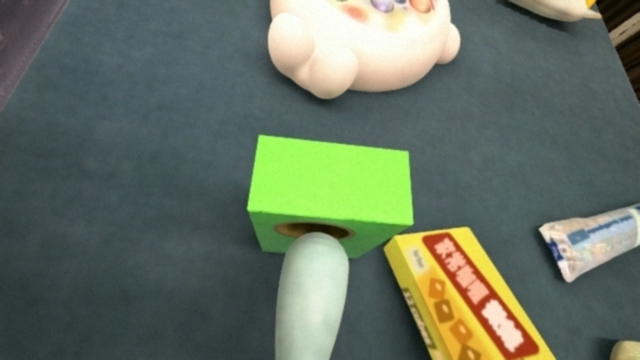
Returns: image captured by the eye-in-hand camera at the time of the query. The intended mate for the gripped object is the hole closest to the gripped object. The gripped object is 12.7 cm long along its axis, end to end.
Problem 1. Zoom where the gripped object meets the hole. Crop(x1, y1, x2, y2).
crop(210, 130, 440, 360)
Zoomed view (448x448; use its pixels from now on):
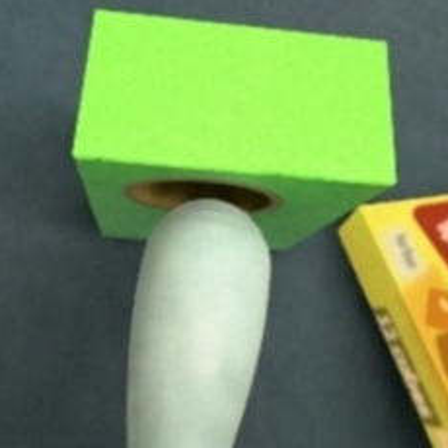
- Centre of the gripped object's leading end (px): [216, 202]
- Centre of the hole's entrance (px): [203, 198]
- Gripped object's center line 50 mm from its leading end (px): [182, 415]
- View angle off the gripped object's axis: 69 deg
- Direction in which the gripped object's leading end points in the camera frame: [0.15, -0.85, 0.51]
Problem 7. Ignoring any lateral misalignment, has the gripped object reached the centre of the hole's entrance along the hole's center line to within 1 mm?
Yes
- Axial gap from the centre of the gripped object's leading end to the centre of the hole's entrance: 1 mm
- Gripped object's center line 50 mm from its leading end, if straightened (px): [204, 416]
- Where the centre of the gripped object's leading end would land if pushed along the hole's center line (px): [216, 199]
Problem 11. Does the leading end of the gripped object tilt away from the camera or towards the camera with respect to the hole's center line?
Away
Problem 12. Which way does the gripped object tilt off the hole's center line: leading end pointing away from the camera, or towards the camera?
Away
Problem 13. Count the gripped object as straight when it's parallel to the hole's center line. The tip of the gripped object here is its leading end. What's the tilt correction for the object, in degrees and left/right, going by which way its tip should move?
6° left
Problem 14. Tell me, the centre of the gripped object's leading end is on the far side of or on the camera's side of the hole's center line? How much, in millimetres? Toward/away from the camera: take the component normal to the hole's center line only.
Can't tell exactly from this view: probably between 5 mm to the camera's side and 5 mm to the far side. I'd look again from closer, or from another side.
